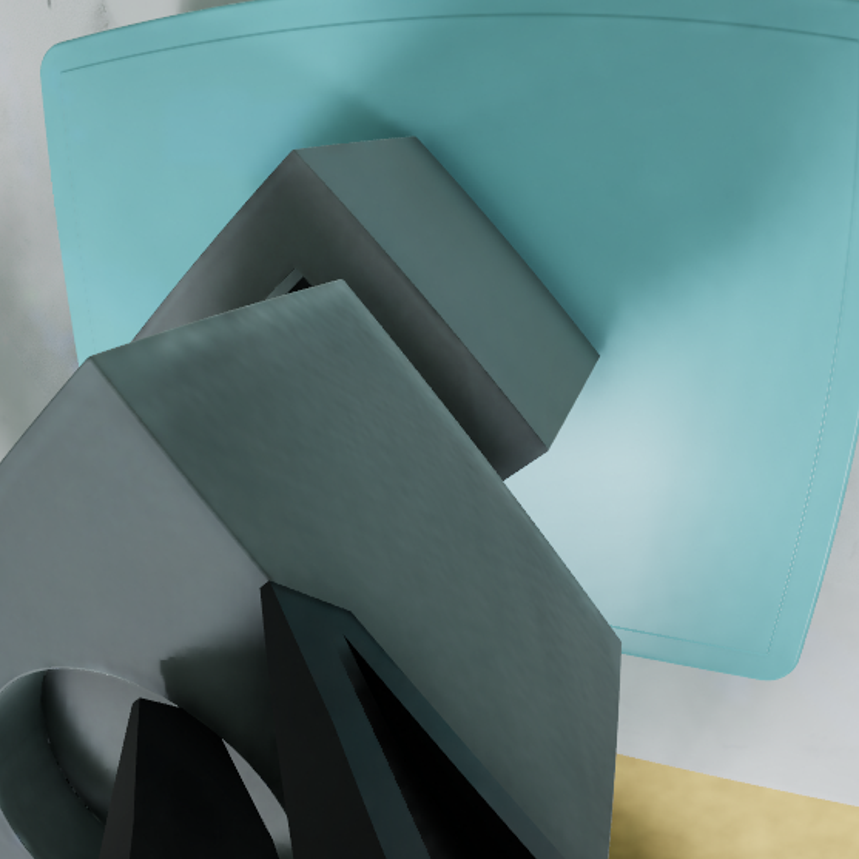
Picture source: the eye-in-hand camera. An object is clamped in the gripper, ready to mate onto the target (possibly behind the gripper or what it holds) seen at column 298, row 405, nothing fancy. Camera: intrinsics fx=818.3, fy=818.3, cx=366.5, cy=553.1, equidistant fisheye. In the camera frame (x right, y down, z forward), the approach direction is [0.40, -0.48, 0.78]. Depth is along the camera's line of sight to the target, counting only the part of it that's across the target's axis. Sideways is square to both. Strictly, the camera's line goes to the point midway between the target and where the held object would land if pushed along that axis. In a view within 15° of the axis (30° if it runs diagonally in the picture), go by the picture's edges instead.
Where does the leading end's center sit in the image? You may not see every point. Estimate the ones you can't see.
(324, 581)
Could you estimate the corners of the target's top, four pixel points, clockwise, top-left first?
(293, 146), (551, 451), (305, 614), (102, 376)
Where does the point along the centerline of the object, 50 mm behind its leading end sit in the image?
(222, 711)
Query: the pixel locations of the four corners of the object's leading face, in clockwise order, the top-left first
(76, 528), (342, 277), (623, 642), (313, 802)
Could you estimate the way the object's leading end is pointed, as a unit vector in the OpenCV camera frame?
[0.29, -0.39, 0.87]
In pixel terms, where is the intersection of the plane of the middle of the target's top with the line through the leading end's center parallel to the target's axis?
(392, 502)
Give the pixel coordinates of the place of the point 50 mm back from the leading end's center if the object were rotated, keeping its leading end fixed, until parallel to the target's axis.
(196, 729)
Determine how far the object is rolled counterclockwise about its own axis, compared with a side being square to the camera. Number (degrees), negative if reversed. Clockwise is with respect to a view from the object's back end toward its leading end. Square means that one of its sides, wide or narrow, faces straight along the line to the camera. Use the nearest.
-14
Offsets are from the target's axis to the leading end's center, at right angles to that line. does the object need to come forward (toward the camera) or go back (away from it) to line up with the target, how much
back, 1.4 mm
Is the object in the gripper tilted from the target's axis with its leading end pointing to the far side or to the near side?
Far side
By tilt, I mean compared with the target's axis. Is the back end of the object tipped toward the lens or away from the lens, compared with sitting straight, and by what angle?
Toward the lens, 9°
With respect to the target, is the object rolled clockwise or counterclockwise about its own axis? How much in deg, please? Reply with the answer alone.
Clockwise, 1°
